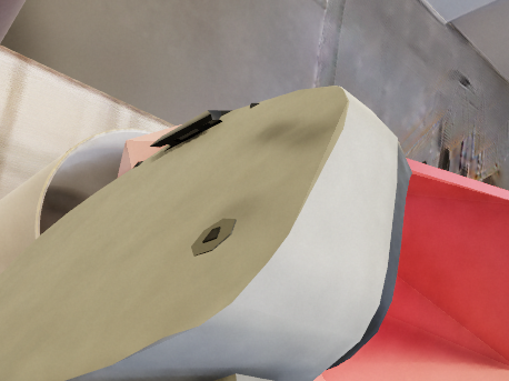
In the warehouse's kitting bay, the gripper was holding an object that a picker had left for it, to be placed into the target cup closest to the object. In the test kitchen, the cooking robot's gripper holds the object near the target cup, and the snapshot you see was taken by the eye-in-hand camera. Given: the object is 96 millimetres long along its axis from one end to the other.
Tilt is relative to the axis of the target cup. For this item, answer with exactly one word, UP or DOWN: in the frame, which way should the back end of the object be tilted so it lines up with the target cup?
UP

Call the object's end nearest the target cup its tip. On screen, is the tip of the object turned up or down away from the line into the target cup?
up

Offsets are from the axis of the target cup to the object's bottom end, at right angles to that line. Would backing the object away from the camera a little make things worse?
Yes

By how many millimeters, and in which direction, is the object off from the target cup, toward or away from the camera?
3.1 mm away from the camera

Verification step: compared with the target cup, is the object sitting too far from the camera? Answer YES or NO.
YES

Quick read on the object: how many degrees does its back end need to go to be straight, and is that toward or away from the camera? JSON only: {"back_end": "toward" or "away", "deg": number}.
{"back_end": "away", "deg": 20}

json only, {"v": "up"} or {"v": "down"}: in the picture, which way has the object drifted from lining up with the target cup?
{"v": "up"}

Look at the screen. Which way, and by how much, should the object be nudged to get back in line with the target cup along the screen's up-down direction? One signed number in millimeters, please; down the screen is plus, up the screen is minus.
+6.4 mm
